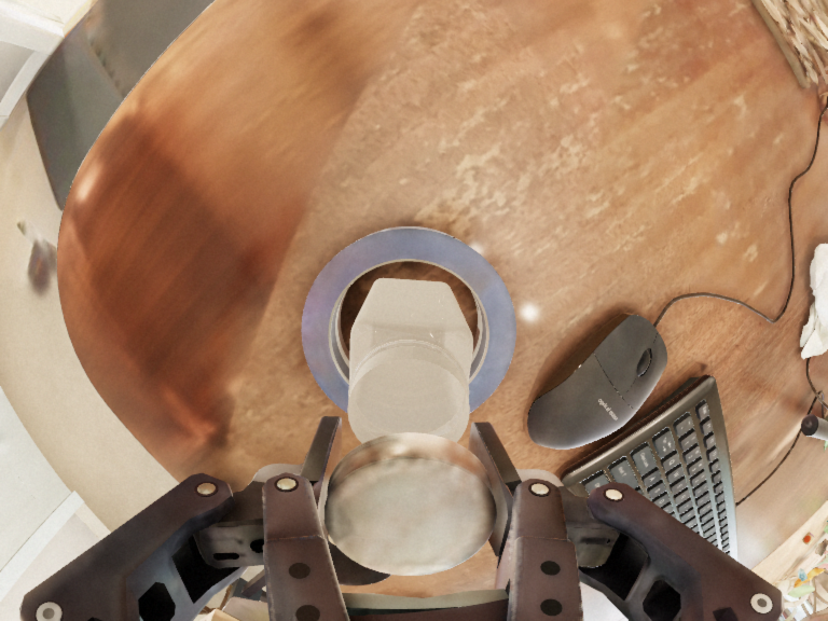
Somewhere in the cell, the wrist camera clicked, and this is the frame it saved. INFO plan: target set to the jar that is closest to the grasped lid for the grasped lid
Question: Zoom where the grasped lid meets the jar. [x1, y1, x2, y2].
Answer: [280, 330, 560, 610]
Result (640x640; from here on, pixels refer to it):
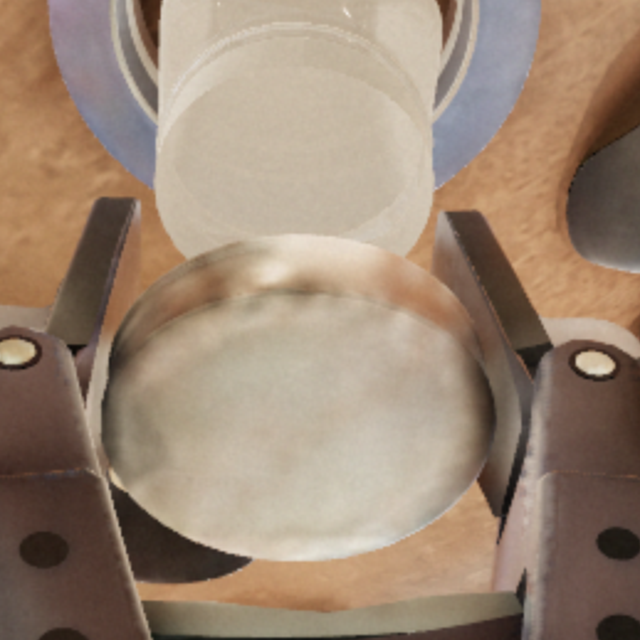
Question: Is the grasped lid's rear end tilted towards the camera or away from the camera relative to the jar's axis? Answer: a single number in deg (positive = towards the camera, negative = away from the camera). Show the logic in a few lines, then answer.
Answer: If it were straight, the grasped lid would be seen about 45° from end-on
It's seen about 41° from end-on
Its rear end leans 45 - 41 = 4° towards the camera, so its leading end points away from the camera
Final answer: 4
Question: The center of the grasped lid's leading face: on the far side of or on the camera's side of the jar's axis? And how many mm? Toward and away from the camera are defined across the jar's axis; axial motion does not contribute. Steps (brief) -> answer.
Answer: Leading end at (296, 389), jar at (293, 195)
Gap along the axis ≈ 18.9 mm
Pushed straight on, it lands at (296, 295)
Its miss has a component of 99.9 px away from the camera
Scale that way ≈ 6.01 px/mm
Offset = 99.9 / 6.01 = 16.6 mm
Final answer: 16.6 mm to the far side
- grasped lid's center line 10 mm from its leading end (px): (297, 445)
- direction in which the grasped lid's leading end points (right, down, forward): [-0.02, -0.20, 0.98]
